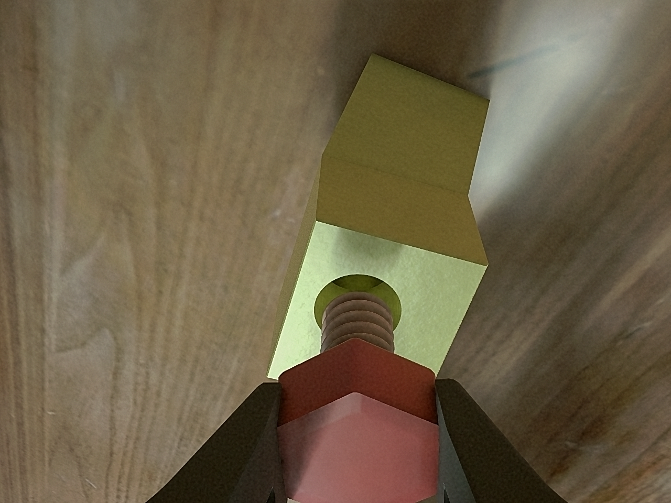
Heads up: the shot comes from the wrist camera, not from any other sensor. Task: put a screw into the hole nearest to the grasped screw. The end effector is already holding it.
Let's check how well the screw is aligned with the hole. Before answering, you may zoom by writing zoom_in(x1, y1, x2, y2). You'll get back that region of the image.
zoom_in(110, 103, 510, 503)
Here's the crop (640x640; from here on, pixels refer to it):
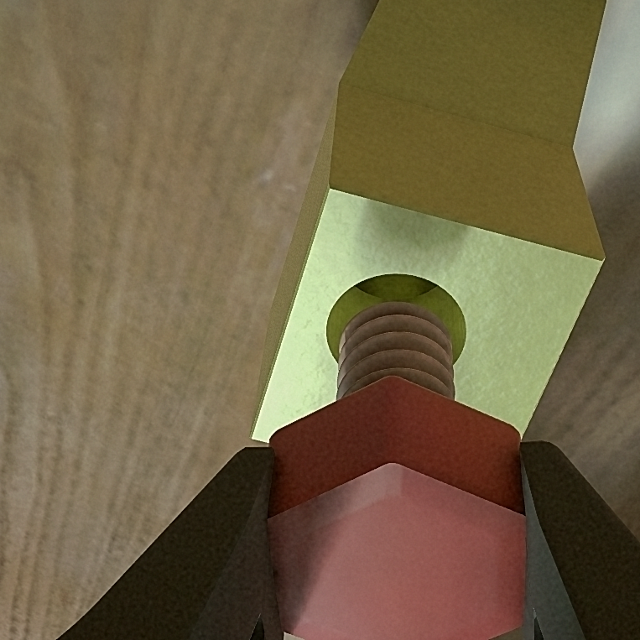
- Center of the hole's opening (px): (396, 333)
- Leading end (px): (395, 342)
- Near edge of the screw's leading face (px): (395, 296)
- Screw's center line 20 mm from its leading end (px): (396, 468)
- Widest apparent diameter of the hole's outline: 140 px
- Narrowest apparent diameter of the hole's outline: 115 px
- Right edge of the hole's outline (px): (466, 333)
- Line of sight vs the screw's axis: 36 deg
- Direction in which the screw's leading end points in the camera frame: [0.02, -0.52, 0.85]
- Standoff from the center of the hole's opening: 9.8 mm
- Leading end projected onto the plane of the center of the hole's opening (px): (395, 293)
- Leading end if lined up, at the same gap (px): (396, 383)
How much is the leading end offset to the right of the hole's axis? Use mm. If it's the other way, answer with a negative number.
-0.1
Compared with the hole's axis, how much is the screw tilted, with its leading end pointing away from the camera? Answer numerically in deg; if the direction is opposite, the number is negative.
-1
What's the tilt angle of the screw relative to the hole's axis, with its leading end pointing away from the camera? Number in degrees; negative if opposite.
-1
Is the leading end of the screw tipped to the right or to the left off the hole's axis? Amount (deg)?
0 deg
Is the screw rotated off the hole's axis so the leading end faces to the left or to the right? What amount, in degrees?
0 deg
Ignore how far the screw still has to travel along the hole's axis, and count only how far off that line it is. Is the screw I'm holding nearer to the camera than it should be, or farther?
It's nearer than it should be.
